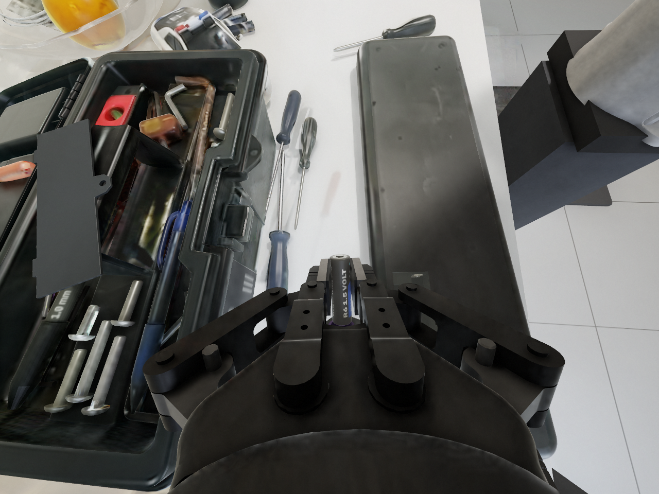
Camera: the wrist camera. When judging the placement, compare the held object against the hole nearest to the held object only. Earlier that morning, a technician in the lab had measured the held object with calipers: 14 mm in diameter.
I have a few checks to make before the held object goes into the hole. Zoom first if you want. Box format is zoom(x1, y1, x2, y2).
zoom(280, 250, 390, 360)
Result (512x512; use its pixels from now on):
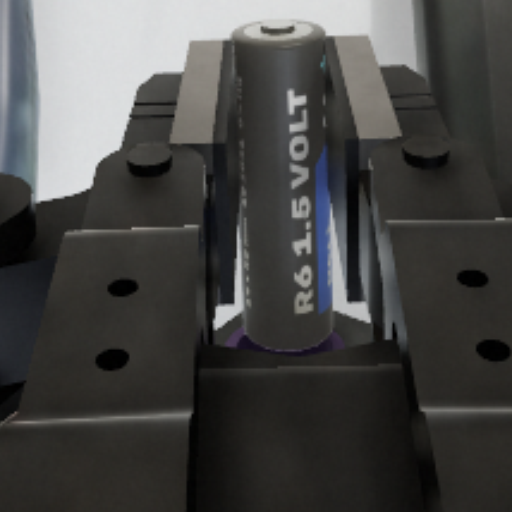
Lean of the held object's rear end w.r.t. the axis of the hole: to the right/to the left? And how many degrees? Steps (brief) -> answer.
Leading end at (288, 328)
30 mm back along its center line: (282, 148)
If it were straight, that would be at (283, 148)
The difference has a component of 1.7 px to the left
At about 6.68 px/mm, that's 1.7 / 6.68 = 0.3 mm
Its rear end leans asin(0.3 / 30) = 1° that way, so its leading end points to the right
So: 1° left
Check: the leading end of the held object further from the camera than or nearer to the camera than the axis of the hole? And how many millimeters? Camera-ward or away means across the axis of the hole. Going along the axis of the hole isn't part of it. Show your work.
Leading end at (288, 328), hole at (284, 348)
Gap along the axis ≈ 1.0 mm
Pushed straight in, it lands at (288, 334)
Its miss has a component of 14.0 px further from the camera
Scale that way ≈ 3.57 px/mm
Offset = 14.0 / 3.57 = 3.9 mm
So: 3.9 mm further
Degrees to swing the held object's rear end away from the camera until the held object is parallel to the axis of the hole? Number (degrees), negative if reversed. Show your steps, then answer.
Leading end at (288, 328)
30 mm back along its center line: (282, 148)
If it were straight, that would be at (283, 148)
The difference has a component of 0.2 px nearer to the camera
At about 2.5 px/mm, that's 0.2 / 2.5 = 0.1 mm
Its rear end leans asin(0.1 / 30) = 0° that way
So: 0
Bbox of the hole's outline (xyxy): [235, 322, 333, 377]
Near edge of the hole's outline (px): (285, 377)
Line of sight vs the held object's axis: 59°
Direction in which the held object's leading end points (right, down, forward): [0.04, 0.97, 0.23]
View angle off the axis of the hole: 58°
